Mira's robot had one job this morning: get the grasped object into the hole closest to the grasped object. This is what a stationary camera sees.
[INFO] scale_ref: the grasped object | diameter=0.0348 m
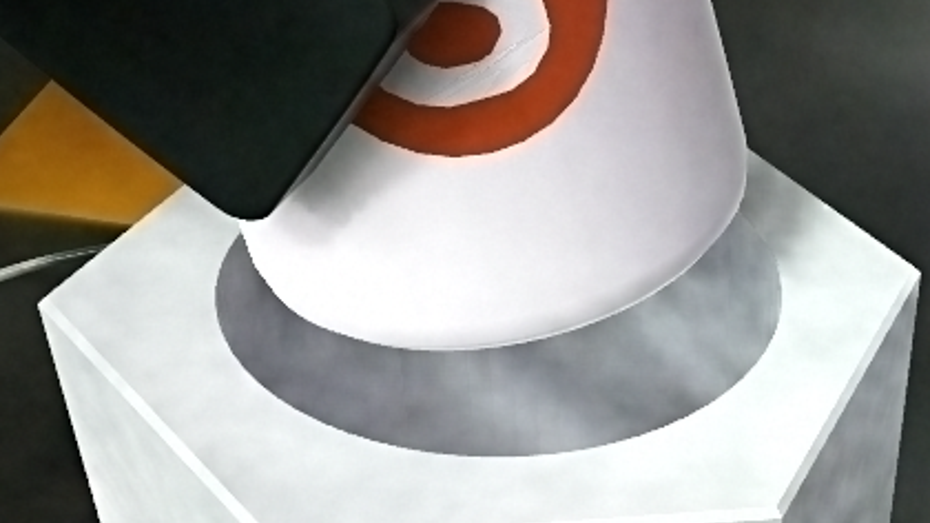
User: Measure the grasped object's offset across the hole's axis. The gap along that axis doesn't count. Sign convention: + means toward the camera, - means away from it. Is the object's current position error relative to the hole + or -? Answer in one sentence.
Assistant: The error is -.

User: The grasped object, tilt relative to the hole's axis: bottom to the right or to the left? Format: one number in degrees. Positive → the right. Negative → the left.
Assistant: 11

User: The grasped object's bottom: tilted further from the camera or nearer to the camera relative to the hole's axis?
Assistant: nearer

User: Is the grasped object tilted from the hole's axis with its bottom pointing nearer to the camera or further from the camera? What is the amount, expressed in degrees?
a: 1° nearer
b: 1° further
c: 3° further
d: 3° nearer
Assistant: d
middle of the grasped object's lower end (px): (514, 225)
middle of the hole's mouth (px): (509, 280)
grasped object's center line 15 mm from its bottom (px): (456, 31)
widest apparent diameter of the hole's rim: 567 px
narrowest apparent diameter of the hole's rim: 318 px
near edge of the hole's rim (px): (520, 456)
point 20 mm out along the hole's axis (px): (492, 29)
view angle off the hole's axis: 55°
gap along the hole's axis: 4.4 mm
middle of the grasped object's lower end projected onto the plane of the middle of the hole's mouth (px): (517, 275)
